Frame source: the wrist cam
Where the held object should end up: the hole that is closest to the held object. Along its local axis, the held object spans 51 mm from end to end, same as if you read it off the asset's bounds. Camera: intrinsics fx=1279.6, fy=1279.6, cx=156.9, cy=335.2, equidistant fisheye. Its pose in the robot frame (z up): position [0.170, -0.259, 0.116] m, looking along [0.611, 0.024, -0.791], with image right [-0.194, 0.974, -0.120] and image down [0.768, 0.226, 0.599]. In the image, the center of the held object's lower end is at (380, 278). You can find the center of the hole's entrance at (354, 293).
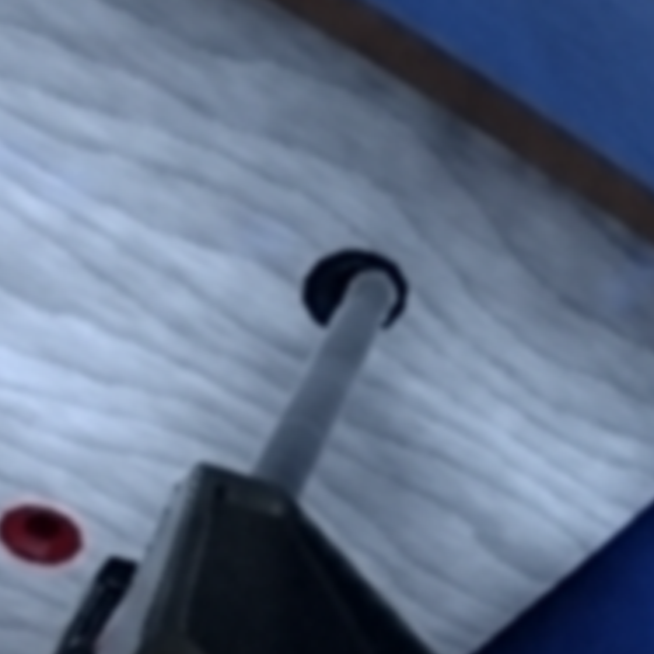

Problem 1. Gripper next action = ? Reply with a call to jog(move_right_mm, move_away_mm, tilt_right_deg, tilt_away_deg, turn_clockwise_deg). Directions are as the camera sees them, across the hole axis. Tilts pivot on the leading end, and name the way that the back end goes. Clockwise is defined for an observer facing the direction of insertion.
jog(-2.4, 6.1, 14, 7, 0)
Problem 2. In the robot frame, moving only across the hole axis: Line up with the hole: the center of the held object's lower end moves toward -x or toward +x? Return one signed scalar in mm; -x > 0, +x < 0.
-6.5
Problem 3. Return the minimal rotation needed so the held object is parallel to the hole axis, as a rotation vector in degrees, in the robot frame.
[-16, 2, 0]
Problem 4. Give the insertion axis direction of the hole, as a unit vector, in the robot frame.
[0.00, 0.00, -1.00]
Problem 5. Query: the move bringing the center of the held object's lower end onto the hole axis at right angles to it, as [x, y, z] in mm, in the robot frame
[6.5, -0.4, 0.0]
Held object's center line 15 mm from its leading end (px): (336, 365)
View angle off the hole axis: 35°
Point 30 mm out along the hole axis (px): (355, 519)
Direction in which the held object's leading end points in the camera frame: [0.37, -0.49, 0.79]
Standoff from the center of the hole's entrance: 6.5 mm
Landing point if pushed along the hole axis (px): (378, 238)
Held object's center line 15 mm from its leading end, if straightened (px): (384, 386)
